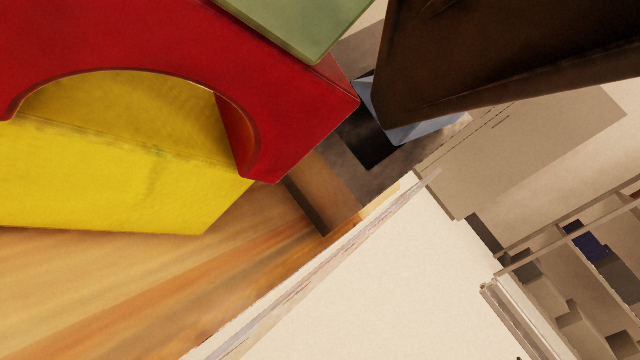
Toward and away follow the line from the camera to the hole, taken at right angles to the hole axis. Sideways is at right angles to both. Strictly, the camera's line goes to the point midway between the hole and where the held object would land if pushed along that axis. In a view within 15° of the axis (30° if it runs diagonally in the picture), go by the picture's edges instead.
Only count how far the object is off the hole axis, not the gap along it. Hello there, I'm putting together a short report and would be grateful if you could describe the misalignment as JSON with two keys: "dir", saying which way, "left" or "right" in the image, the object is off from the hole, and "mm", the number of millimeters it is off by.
{"dir": "right", "mm": 5.9}

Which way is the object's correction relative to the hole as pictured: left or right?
Left

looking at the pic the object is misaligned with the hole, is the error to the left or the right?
to the right

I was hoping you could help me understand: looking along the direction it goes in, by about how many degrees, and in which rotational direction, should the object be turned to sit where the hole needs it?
10° counterclockwise

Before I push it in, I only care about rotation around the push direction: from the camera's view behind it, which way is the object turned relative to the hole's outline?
Clockwise

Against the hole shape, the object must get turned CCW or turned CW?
CCW

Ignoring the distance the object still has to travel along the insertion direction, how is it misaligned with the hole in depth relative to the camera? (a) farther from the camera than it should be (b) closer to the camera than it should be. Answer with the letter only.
a

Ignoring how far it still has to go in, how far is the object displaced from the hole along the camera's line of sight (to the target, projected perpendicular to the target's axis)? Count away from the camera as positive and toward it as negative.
+9.9 mm

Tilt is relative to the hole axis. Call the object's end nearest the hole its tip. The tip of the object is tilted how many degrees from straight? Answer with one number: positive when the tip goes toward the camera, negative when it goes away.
+8°

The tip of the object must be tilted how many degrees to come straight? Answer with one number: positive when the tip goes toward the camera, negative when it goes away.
-8°

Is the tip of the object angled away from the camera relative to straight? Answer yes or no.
no
